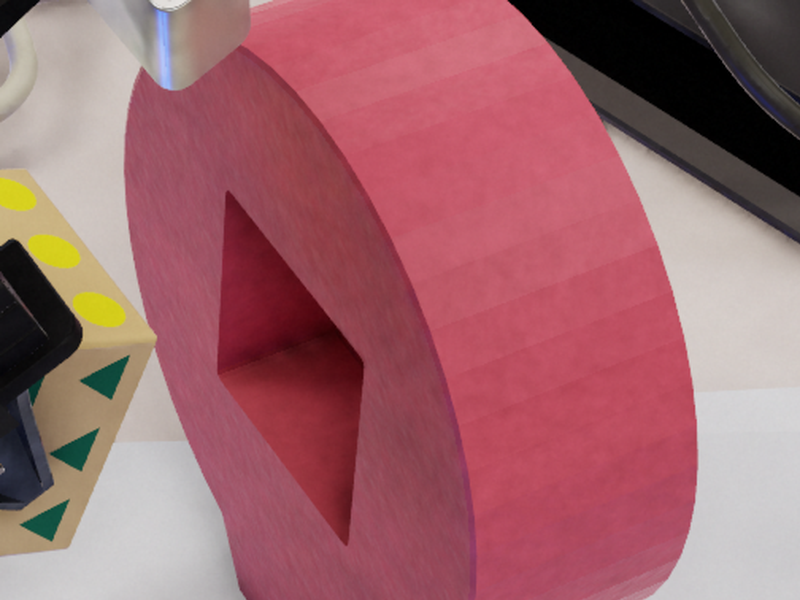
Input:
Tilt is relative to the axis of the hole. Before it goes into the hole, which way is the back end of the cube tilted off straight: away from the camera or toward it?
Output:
The back end is tilted 17° toward the camera.
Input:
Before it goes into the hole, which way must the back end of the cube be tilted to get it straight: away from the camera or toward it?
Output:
The back end must be tilted 17° away from the camera.
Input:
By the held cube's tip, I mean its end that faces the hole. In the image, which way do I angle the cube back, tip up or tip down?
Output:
Tip up
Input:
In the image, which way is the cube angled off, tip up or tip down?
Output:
Tip down
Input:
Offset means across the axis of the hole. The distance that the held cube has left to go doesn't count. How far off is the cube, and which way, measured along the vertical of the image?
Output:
19.7 mm toward the top
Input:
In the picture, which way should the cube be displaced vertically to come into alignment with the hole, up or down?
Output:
Down
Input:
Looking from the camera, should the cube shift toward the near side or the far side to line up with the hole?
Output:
Far side
